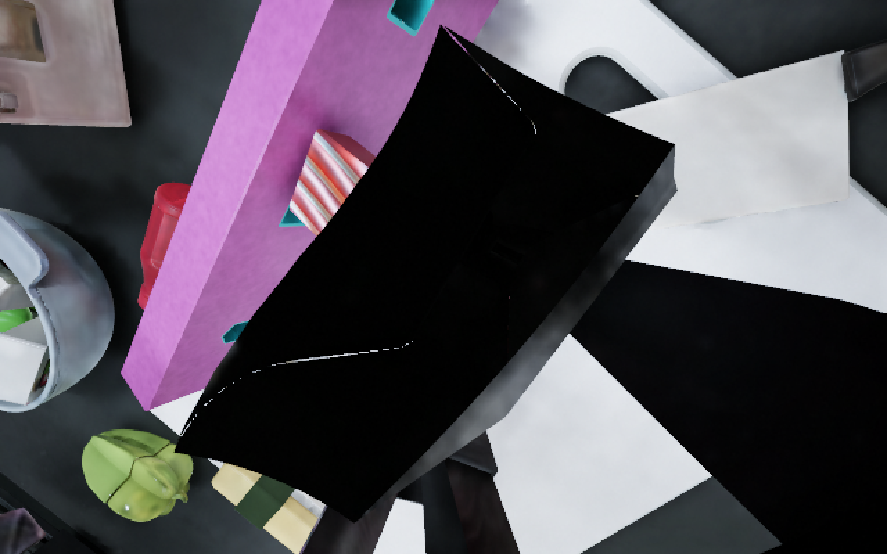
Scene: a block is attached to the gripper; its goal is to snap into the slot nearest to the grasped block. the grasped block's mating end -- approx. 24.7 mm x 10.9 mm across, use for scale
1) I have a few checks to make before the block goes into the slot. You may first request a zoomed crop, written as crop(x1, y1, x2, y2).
crop(220, 10, 430, 220)
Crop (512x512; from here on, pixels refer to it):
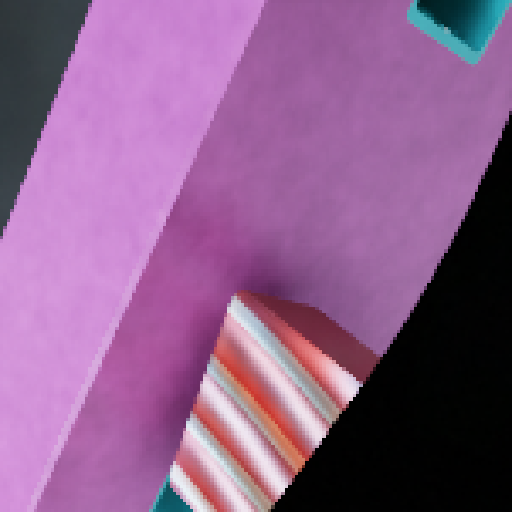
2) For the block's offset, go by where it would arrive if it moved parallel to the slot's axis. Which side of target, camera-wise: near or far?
Near.
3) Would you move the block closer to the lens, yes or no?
No
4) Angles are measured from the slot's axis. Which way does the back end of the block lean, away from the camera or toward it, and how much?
Toward the camera, 9 degrees.
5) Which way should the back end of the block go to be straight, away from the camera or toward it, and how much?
Away from the camera, 9 degrees.
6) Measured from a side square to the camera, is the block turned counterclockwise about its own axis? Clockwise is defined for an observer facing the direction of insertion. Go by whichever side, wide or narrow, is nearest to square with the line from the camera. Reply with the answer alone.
yes
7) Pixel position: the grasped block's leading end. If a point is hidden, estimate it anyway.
[237, 393]
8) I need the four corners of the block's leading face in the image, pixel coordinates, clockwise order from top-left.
[234, 282], [312, 302], [240, 487], [163, 483]
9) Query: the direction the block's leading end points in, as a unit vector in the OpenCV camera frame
[-0.69, -0.60, 0.40]
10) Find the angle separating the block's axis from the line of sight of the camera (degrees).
45°
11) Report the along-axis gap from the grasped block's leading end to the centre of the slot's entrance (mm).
2.5 mm
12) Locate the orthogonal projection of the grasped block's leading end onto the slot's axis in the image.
[240, 453]
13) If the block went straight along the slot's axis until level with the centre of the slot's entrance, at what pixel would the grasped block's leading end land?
[224, 379]
